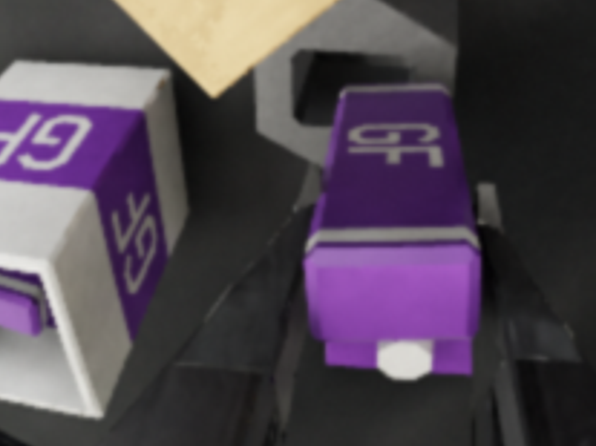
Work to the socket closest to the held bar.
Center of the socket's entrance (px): [352, 92]
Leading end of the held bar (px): [395, 113]
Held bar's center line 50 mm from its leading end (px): [394, 243]
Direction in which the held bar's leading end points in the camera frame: [0.01, -0.35, 0.94]
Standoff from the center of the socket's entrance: 8.2 mm
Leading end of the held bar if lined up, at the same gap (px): [347, 113]
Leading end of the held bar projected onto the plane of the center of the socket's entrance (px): [398, 92]
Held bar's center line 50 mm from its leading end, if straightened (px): [370, 301]
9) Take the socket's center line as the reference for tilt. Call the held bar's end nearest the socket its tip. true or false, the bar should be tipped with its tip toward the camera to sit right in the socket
true
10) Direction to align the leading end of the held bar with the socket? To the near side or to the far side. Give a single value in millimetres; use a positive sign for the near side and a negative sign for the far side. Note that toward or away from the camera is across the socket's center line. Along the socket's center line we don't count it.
-1.8
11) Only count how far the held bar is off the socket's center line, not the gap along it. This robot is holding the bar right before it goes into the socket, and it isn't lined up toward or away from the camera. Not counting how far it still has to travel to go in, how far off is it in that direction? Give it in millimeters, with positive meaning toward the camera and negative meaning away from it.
+1.8 mm
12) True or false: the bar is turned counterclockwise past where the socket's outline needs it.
True
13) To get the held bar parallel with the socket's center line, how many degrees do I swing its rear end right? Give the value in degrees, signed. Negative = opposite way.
-2
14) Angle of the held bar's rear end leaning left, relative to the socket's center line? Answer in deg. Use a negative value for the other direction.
-2
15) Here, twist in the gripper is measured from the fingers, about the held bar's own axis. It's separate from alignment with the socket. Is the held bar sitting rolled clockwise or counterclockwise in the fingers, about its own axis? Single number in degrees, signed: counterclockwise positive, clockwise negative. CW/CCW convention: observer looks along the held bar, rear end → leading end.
+7
